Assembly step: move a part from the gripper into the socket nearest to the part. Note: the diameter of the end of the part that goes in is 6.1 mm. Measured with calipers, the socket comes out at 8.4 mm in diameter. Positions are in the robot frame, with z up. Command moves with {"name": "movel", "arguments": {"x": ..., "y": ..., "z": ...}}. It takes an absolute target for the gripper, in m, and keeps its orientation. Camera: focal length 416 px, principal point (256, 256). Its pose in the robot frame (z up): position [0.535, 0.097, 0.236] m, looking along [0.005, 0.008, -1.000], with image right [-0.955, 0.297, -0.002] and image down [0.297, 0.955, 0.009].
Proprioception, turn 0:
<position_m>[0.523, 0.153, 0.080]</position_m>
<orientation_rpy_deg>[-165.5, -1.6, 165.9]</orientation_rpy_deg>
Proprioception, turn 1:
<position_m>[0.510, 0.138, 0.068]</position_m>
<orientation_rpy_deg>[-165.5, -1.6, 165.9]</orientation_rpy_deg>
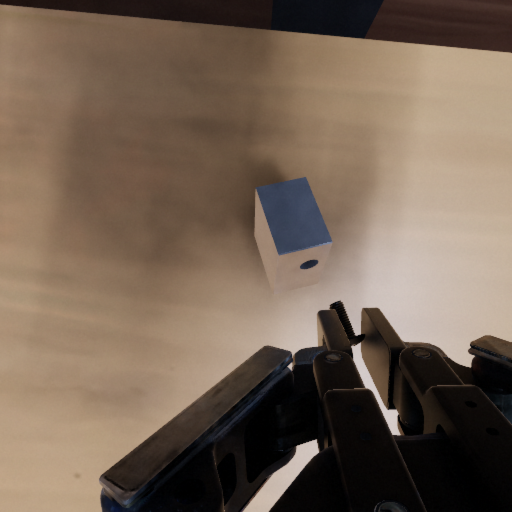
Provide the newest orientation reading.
[-165.5, -1.6, 165.9]
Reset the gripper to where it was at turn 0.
{"name": "movel", "arguments": {"x": 0.523, "y": 0.153, "z": 0.080}}
